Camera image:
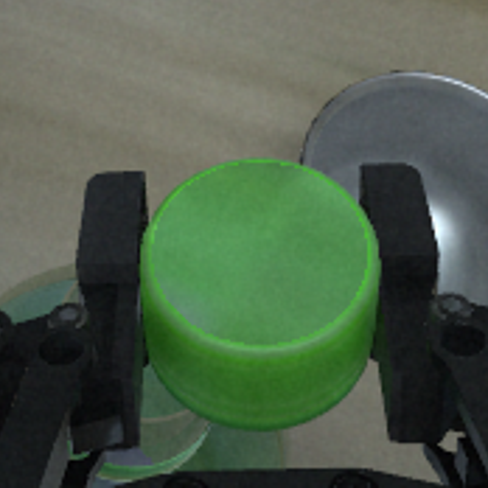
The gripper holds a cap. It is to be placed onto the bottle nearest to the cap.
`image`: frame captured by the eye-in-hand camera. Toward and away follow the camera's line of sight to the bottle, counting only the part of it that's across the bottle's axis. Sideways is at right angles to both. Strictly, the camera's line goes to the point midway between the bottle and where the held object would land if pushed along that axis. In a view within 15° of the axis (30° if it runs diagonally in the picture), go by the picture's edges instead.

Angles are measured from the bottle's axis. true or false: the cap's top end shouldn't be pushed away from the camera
true
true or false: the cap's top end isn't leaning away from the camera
false
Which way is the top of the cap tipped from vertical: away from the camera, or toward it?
away
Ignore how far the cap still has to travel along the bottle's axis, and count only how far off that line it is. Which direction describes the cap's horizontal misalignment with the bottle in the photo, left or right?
Right
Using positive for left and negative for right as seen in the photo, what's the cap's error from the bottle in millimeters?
-13.0 mm
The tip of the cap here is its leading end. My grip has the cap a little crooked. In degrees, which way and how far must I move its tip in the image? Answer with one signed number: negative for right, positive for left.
14°
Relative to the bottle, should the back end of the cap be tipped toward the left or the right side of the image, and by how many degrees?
Toward the right side, 14 degrees
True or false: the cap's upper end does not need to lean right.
false
